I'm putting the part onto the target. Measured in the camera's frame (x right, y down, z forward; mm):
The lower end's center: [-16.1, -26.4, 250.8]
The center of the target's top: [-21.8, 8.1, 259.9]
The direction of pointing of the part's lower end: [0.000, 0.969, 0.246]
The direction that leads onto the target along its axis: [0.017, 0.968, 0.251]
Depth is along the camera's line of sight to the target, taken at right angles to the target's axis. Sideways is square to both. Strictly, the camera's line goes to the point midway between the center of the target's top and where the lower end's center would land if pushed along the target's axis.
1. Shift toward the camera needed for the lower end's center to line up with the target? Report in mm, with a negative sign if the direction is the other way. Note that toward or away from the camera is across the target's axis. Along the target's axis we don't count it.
-0.6
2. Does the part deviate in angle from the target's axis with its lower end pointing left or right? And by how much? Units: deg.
Left, 1 deg
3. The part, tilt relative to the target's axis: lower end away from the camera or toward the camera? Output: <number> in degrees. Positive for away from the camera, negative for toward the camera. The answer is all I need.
0
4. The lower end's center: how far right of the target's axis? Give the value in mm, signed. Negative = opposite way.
+6.2
